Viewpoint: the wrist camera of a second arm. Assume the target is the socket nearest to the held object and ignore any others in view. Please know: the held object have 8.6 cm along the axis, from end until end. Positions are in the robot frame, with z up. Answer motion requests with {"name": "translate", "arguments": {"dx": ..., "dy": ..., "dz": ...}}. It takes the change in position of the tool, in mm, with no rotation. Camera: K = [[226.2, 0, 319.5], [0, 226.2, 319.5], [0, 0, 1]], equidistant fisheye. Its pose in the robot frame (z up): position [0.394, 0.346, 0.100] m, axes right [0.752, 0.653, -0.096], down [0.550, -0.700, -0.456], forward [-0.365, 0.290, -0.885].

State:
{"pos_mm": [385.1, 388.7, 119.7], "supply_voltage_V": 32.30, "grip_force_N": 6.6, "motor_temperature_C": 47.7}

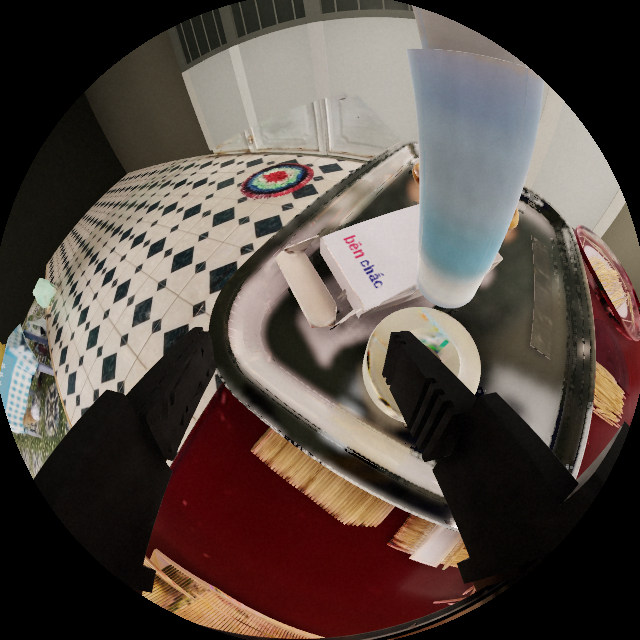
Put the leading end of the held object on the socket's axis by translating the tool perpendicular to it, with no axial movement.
{"name": "translate", "arguments": {"dx": 10.7, "dy": -15.8, "dz": 0.0}}
